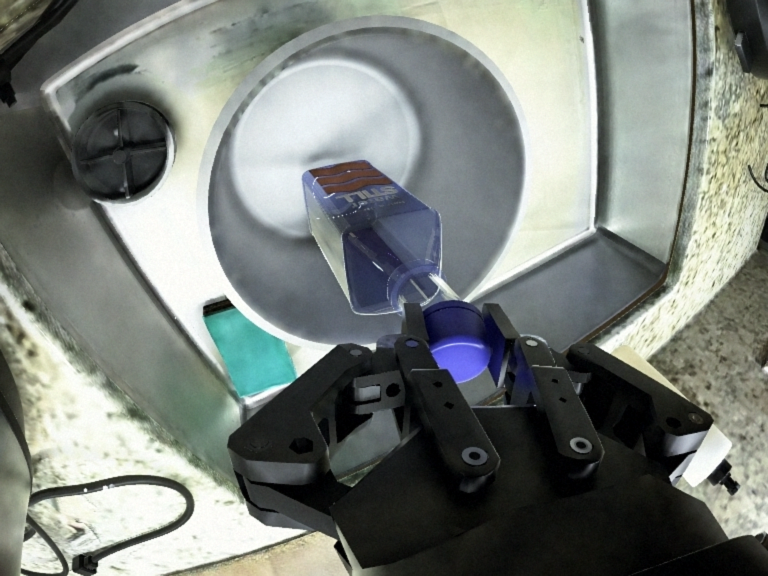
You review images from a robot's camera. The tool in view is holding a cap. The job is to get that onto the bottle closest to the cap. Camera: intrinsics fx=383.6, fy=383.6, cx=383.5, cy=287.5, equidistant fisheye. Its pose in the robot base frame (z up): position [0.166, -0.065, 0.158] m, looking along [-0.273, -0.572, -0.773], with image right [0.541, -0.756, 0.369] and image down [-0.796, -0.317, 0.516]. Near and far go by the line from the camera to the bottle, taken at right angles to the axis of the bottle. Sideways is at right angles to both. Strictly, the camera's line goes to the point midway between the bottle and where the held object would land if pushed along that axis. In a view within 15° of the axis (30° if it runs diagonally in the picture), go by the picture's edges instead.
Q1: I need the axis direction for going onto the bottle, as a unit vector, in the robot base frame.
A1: [0.00, 0.00, -1.00]
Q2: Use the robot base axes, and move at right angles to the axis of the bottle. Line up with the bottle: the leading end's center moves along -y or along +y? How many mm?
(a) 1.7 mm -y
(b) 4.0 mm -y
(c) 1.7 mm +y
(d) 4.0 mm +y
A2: a
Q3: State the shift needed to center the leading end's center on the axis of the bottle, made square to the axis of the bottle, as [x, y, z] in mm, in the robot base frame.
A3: [-1.1, -1.7, 0.0]
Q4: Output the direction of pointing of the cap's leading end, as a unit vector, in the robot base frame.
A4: [0.29, -0.26, -0.92]
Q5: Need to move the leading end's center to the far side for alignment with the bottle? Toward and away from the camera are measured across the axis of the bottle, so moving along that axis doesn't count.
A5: yes
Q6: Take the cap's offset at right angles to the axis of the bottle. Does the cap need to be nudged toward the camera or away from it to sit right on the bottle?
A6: Away from it
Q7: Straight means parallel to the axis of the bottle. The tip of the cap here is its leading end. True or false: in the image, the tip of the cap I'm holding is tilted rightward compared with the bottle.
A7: True
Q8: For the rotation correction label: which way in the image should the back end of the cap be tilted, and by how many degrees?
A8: Right, 21°
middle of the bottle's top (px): (439, 315)
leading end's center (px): (449, 326)
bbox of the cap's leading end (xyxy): [414, 300, 483, 349]
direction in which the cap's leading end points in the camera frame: [0.01, -0.63, 0.78]
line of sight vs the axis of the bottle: 48 degrees
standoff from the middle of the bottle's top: 10.8 mm
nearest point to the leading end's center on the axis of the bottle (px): (450, 329)
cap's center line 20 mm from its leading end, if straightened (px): (472, 354)
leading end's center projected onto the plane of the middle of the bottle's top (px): (438, 313)
